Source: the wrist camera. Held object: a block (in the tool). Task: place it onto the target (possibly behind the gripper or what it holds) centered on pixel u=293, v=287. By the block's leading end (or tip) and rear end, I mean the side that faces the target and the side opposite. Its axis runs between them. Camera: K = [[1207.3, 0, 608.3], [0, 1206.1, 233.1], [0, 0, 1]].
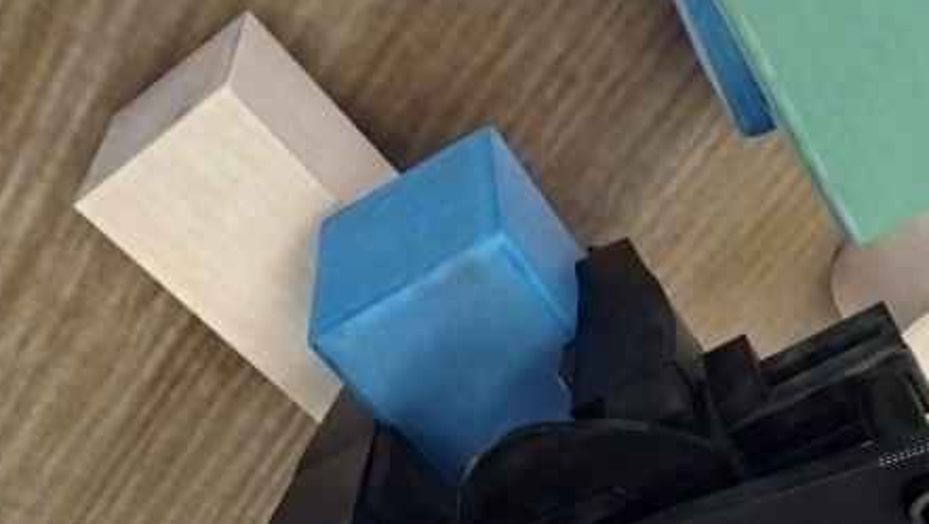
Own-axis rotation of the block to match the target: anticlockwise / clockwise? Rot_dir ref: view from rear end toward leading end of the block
Anticlockwise
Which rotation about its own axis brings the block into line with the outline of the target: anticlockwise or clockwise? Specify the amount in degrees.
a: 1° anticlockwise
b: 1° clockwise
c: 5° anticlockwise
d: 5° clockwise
c
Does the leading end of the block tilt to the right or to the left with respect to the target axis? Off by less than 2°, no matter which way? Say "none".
none
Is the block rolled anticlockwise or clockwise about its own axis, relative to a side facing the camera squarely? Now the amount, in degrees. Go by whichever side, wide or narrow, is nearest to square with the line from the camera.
Anticlockwise, 27°
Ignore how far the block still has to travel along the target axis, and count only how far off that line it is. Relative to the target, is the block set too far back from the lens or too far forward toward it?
Too far back from the lens, 3.1 mm.
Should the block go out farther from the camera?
No
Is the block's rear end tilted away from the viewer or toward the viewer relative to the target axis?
Away
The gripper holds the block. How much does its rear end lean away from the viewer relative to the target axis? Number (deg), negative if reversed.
+2
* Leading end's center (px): (516, 315)
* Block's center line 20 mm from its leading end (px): (524, 401)
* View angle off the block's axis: 37°
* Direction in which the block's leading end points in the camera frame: [-0.12, -0.55, 0.83]
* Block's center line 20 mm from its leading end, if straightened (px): (526, 397)
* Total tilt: 2°
